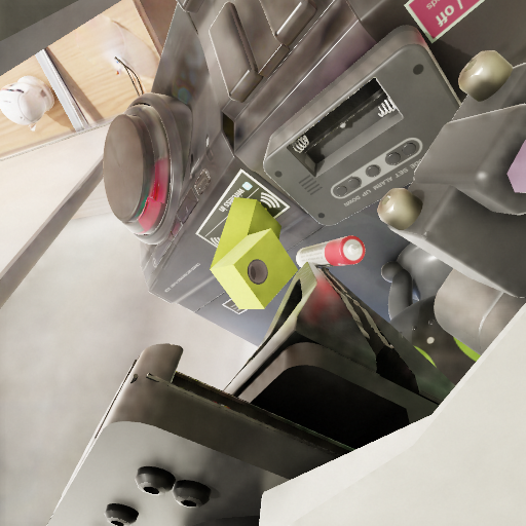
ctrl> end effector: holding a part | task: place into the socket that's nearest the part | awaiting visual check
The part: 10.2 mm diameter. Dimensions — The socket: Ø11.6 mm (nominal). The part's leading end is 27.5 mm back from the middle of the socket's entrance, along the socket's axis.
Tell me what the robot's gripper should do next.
Tilt the part's rear end 21.6 degrees to the far side, pivoting on its leading end. Move the part 2.7 mm toward the bottom of the picture and 8.9 mm to the near side. Then slide it straight in.
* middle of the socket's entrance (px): (257, 271)
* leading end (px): (305, 258)
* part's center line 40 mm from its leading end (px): (348, 250)
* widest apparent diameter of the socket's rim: 22 px
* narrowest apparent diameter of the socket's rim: 18 px
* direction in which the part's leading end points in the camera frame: [-0.26, 0.06, 0.96]
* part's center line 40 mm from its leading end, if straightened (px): (378, 246)
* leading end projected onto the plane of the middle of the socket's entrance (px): (270, 264)
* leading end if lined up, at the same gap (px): (292, 266)
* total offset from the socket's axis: 9.3 mm
